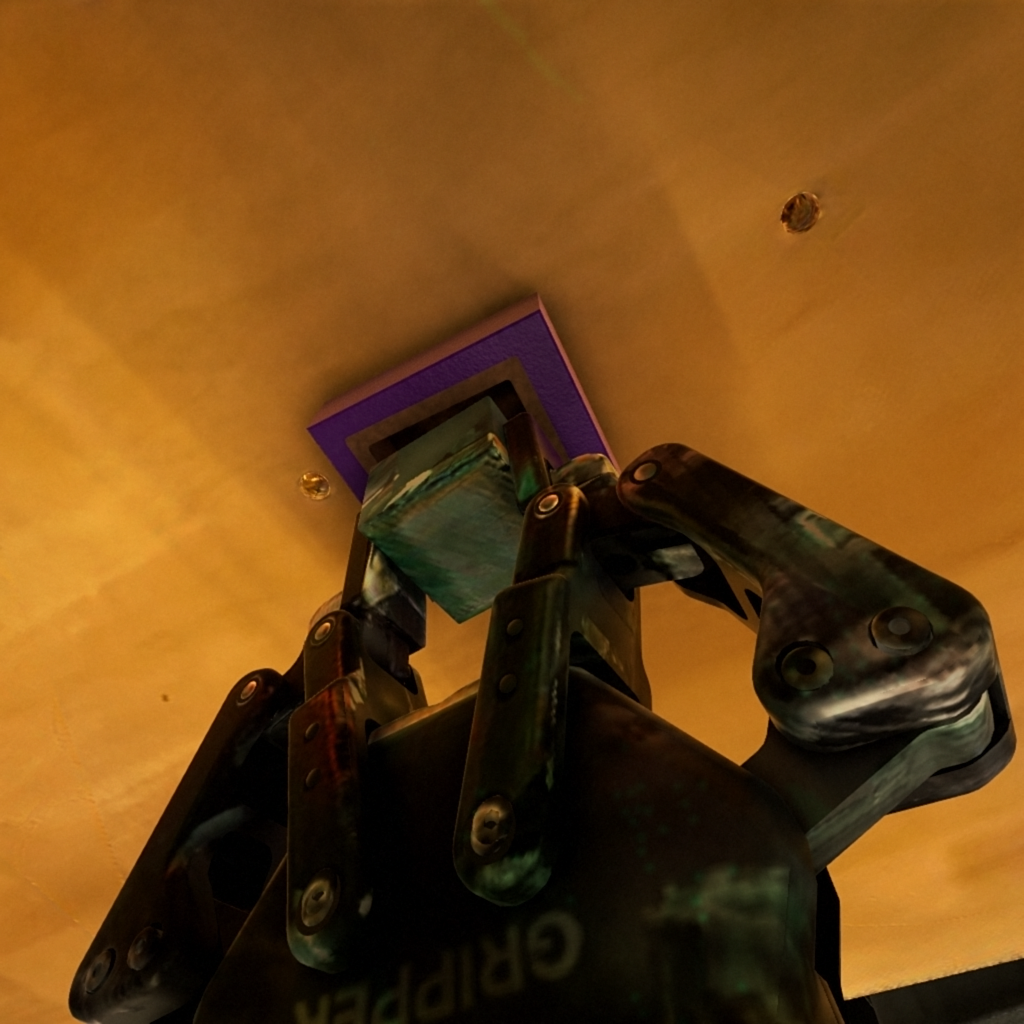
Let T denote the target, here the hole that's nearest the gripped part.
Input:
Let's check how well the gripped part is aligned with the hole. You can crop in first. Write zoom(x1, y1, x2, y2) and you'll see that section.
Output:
zoom(260, 310, 630, 680)
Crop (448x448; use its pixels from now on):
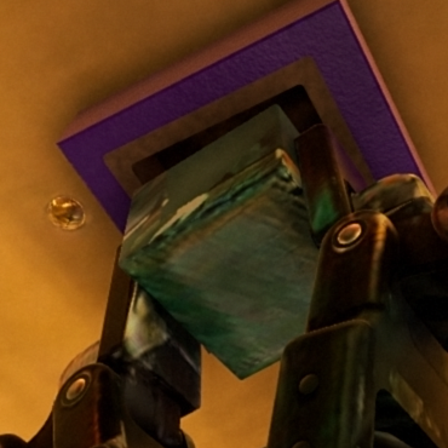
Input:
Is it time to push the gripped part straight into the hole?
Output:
Not yet. Swing the gripped part's tail end 5° to the left and 5° nearer to the camera, pivoting on its leading end. Roll it 6° clockwise, as seen from its tail end. Then guide it straight in.
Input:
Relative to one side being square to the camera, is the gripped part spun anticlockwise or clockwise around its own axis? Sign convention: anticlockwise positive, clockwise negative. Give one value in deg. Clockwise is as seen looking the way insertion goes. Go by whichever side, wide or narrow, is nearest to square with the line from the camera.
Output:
32
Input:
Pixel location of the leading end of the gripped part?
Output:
[255, 210]
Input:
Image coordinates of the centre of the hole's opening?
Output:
[262, 208]
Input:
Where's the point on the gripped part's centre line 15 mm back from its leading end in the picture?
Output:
[257, 249]
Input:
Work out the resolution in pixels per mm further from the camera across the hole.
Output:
3.8
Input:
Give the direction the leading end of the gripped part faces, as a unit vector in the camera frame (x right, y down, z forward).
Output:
[-0.09, -0.58, 0.81]
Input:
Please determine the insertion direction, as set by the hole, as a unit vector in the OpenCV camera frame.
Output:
[0.00, -0.51, 0.86]
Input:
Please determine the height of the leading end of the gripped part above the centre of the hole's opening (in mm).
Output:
5.1
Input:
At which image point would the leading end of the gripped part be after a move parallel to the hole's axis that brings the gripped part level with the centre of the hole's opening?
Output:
[256, 199]
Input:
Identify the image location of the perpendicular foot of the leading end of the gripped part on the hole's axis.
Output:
[261, 218]
